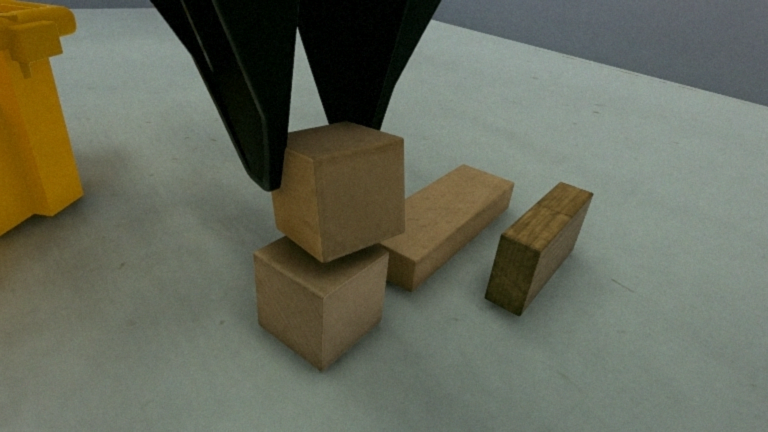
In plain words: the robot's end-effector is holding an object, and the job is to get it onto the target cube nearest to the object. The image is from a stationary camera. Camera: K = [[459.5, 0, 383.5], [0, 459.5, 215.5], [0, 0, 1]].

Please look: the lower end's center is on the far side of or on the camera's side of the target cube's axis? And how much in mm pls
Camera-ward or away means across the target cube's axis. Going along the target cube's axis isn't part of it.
5.7 mm to the far side
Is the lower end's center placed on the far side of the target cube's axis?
Yes
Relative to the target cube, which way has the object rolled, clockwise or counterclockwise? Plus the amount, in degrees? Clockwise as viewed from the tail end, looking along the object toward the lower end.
15° clockwise
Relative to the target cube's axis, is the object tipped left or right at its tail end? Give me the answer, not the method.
Left
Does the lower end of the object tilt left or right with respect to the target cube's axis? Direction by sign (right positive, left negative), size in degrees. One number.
6
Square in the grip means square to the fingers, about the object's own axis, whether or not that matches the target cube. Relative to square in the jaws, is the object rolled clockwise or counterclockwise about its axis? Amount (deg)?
8° clockwise
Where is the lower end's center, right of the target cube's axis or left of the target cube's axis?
Right
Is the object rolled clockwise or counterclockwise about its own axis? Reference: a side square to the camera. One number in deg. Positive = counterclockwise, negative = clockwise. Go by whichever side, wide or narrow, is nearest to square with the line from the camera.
30
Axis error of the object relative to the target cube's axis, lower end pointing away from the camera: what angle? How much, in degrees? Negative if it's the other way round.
-7
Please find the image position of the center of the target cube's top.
(322, 251)
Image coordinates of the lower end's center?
(339, 231)
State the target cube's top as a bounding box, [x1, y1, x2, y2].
[250, 214, 391, 298]
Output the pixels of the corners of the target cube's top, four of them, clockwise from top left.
(250, 251), (322, 214), (391, 250), (323, 298)
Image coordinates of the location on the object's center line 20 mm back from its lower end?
(334, 170)
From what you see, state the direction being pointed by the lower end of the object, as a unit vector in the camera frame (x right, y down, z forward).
[0.03, 0.91, 0.41]
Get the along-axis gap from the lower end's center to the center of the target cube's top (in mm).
3.8
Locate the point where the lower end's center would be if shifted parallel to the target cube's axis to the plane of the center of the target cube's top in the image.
(339, 241)
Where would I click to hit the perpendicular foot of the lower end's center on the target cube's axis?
(322, 240)
